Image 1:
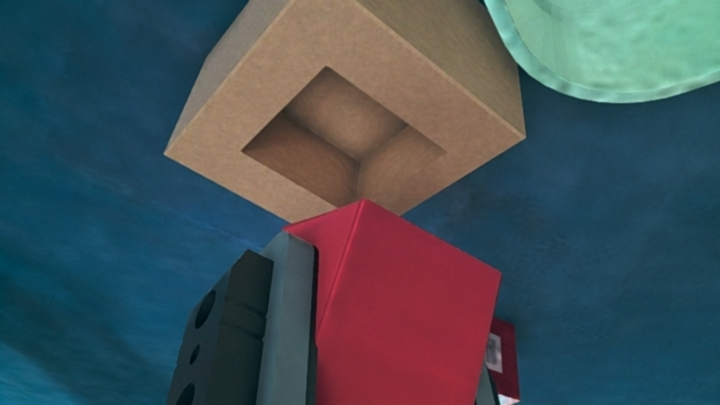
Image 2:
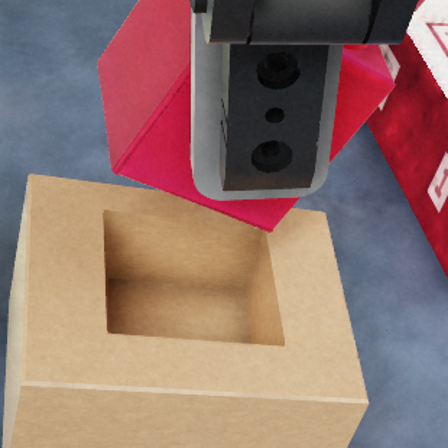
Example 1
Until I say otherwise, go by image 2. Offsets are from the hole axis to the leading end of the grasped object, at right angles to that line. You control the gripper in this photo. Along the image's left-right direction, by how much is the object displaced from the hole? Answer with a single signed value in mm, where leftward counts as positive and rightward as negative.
+8 mm
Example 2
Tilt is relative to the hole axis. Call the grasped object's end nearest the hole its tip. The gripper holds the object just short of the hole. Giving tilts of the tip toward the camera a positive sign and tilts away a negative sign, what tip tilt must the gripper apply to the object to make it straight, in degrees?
-6°
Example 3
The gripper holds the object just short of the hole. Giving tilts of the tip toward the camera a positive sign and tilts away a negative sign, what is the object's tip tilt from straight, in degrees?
+6°
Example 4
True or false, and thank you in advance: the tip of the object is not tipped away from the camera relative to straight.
True
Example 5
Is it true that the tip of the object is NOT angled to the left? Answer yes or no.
no
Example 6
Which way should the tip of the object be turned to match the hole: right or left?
Right
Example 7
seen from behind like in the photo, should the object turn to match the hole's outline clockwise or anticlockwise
clockwise
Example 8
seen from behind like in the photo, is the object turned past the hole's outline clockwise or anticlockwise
anticlockwise
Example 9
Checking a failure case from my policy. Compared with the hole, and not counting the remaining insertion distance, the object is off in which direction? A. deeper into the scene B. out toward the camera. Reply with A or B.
A
